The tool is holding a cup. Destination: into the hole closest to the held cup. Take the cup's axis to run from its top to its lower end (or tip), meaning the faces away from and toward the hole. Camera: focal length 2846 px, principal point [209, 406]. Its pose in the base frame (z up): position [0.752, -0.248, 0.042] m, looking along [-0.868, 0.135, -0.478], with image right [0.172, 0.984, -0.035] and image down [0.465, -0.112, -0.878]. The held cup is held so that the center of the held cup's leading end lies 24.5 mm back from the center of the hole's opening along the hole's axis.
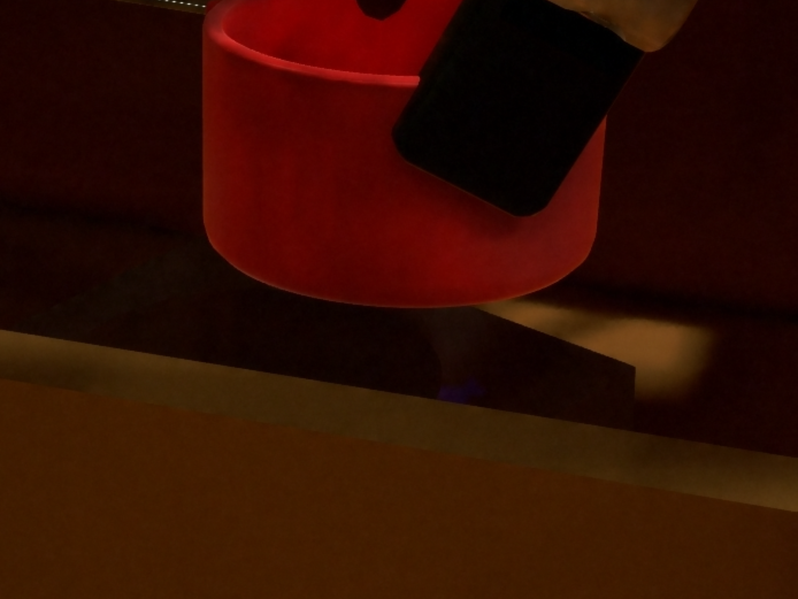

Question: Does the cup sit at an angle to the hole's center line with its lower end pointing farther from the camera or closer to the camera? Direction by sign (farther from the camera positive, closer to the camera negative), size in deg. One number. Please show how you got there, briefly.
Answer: If it were straight, the cup would be seen about 65° from end-on
It's seen about 70° from end-on
Its top leans 70 - 65 = 5° farther from the camera, so its lower end points closer to the camera
=> -5

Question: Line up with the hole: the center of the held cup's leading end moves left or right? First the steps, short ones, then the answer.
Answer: Lower end at [397, 247], hole at [247, 374]
Gap along the axis ≈ 24.5 mm
Pushed straight in, it lands at [398, 406]
Its miss has a component of 150.0 px right
Scale that way ≈ 7.11 px/mm
Offset = 150.0 / 7.11 = 21.1 mm
=> left

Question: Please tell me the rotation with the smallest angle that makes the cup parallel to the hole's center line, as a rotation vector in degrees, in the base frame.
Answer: [4, 5, 0]

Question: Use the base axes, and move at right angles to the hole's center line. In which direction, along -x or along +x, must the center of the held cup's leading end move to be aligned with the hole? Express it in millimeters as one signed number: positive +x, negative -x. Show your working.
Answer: Move right ≈ -21.1 mm, along [0.20, 0.98, 0.00]
Move farther from the camera ≈ 10.3 mm, along [-0.98, 0.20, 0.00]
x: -21.1 × 0.2 + 10.3 × -0.98 = -14.3 mm
=> -14.3

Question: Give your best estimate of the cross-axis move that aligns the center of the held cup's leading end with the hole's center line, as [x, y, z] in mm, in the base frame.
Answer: [-14.3, -18.7, 0.0]

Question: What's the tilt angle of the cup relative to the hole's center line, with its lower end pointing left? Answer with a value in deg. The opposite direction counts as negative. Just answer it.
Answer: +3

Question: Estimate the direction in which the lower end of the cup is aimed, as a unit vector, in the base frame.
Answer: [0.09, -0.06, -0.99]

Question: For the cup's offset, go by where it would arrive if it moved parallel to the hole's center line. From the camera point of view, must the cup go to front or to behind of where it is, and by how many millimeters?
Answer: To behind, 10.3 mm

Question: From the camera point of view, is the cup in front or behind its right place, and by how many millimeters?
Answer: In front, 10.3 mm
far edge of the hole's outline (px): [250, 289]
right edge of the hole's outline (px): [442, 371]
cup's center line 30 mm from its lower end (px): [406, 31]
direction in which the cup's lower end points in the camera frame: [-0.01, 0.92, 0.39]
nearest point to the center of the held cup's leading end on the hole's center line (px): [242, 218]
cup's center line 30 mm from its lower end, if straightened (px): [397, 38]
